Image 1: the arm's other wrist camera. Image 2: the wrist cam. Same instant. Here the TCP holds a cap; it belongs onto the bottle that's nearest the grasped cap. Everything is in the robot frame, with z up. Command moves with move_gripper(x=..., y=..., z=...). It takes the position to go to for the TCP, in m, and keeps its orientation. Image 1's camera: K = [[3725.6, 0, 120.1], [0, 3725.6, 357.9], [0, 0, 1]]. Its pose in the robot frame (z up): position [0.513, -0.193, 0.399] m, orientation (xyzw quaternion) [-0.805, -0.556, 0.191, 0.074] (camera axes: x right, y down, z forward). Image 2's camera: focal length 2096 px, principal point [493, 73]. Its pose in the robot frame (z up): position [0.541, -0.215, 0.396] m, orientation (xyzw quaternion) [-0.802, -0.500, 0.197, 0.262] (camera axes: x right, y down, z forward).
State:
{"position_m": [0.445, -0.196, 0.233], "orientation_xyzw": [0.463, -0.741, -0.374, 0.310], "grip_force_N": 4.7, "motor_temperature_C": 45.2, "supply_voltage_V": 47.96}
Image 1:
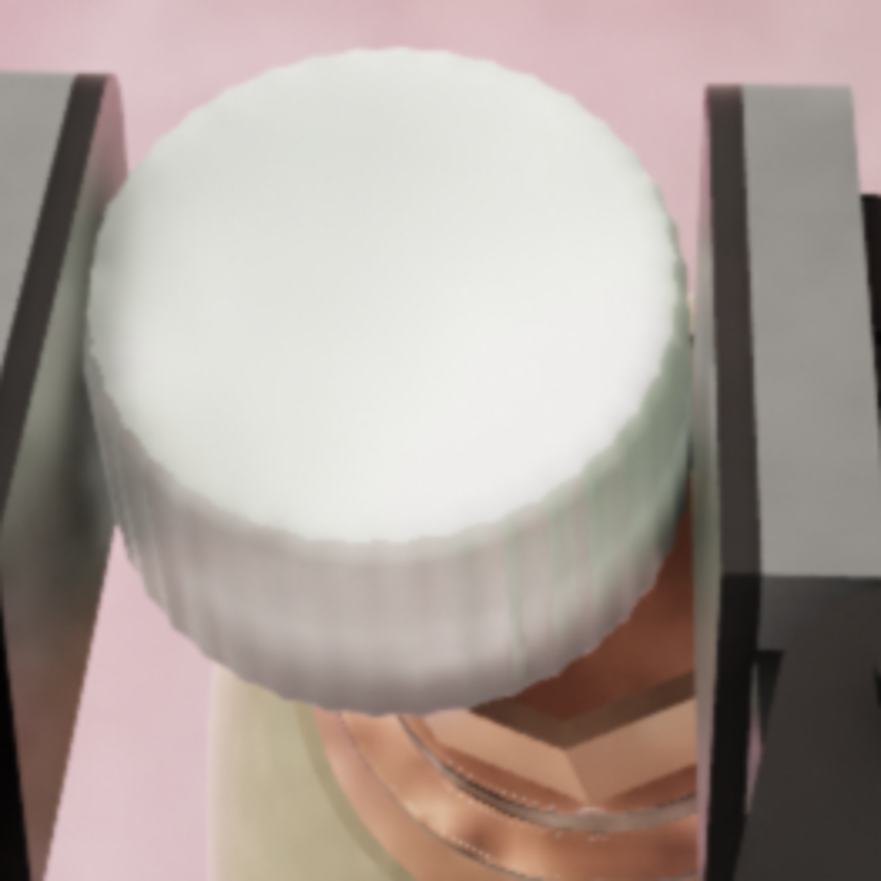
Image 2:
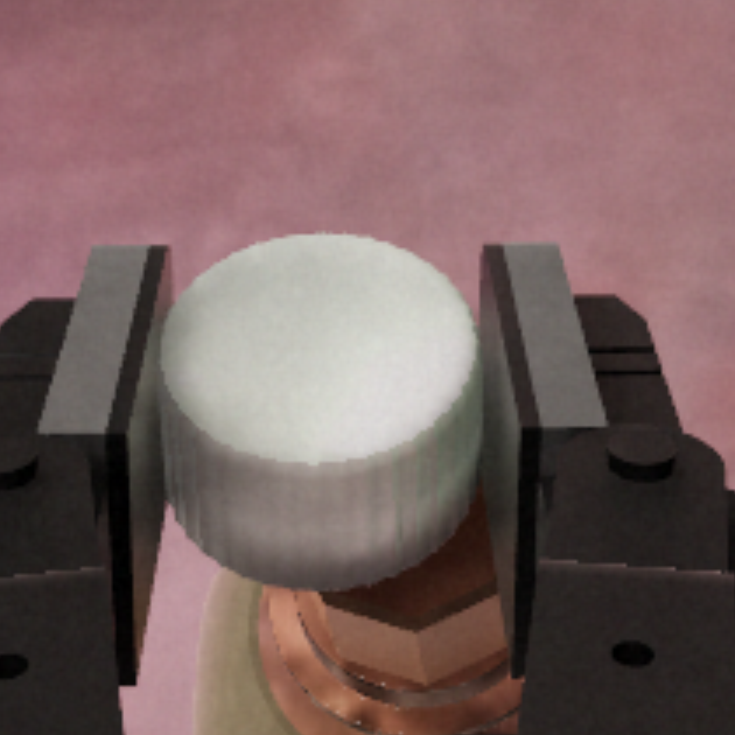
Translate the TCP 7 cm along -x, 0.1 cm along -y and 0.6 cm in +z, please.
move_gripper(x=0.375, y=-0.197, z=0.239)

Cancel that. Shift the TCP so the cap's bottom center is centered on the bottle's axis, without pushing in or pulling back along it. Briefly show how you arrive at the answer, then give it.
Now at [0.445, -0.196, 0.233]
Move by [0.003, 0.006, 0.000]
x: 0.445 + 0.003 = 0.448
y: -0.196 + 0.006 = -0.190
z: 0.233 + 0.000 = 0.233
=> move_gripper(x=0.448, y=-0.190, z=0.233)
